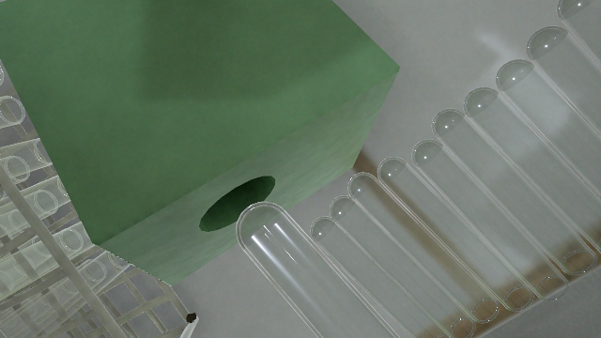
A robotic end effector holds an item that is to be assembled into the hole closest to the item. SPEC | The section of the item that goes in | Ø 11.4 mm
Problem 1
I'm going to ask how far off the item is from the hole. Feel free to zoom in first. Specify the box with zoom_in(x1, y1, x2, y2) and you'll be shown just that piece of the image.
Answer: zoom_in(120, 78, 380, 338)
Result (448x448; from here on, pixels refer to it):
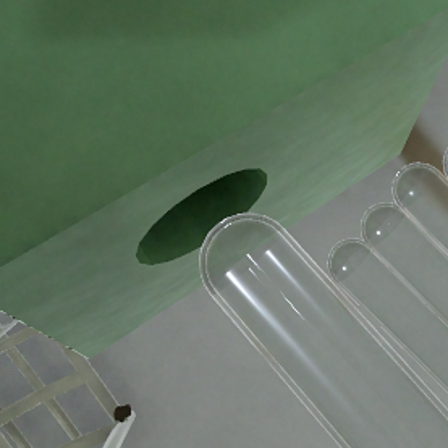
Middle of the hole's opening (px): (205, 218)
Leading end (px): (216, 225)
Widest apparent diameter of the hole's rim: 154 px
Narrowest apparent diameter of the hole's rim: 50 px
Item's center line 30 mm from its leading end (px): (394, 427)
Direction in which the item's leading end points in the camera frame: [-0.68, -0.72, 0.18]
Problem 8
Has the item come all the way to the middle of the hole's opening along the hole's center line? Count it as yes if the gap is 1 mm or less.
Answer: Yes
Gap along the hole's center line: 0.8 mm
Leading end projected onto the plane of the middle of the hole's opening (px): (213, 220)
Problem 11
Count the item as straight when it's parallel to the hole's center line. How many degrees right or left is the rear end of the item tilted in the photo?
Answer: 7° right.
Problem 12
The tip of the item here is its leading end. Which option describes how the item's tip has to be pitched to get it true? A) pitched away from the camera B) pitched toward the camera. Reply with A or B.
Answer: A
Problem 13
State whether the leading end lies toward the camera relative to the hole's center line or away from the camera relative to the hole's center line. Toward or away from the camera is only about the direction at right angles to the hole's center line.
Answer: Away
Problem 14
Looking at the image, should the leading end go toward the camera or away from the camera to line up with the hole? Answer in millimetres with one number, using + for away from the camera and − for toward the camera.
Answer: -2.5
